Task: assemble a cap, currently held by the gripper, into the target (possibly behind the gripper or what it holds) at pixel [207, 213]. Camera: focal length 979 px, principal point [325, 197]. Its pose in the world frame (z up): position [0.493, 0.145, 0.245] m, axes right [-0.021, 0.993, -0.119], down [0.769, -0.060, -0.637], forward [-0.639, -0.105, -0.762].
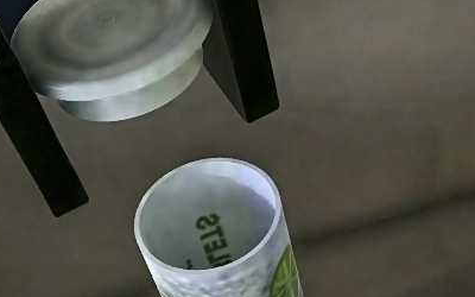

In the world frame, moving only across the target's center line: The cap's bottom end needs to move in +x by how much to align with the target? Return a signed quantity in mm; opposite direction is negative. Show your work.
Move right ≈ 4.9 mm, along [-0.36, 0.93, 0.00]
Move away from the camera ≈ -8.1 mm, along [-0.93, -0.36, 0.00]
x: 4.9 × -0.36 + -8.1 × -0.93 = 5.8 mm
Answer: +5.8
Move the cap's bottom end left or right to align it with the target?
Right
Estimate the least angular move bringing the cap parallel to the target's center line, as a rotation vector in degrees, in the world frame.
[-3, 3, 0]
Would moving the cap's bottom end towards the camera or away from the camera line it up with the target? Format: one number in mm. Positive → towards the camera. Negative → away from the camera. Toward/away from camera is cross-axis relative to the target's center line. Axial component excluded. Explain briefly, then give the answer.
Leading end at [128, 68], target at [207, 213]
Gap along the axis ≈ 34.5 mm
Pushed straight in, it lands at [174, 193]
Its miss has a component of 29.9 px away from the camera
Scale that way ≈ 3.68 px/mm
Offset = 29.9 / 3.68 = 8.1 mm
Answer: +8.1
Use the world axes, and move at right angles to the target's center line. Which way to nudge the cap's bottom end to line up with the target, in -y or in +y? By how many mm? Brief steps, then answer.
Move right ≈ 4.9 mm, along [-0.36, 0.93, 0.00]
Move away from the camera ≈ -8.1 mm, along [-0.93, -0.36, 0.00]
y: 4.9 × 0.93 + -8.1 × -0.36 = 7.5 mm
Answer: +y, 7.5 mm
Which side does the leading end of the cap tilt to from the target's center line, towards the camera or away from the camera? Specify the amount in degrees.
Towards, 4 degrees
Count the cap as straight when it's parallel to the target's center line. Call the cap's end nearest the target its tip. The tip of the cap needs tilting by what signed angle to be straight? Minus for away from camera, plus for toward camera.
-4°
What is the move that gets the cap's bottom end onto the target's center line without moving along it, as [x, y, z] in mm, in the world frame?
[5.8, 7.5, 0.0]
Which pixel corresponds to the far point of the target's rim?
[189, 165]
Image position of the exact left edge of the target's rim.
[139, 236]
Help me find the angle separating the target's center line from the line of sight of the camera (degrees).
41 degrees
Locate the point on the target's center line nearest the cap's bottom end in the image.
[165, 88]
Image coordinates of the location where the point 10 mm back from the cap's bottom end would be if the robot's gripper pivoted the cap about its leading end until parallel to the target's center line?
[112, 25]
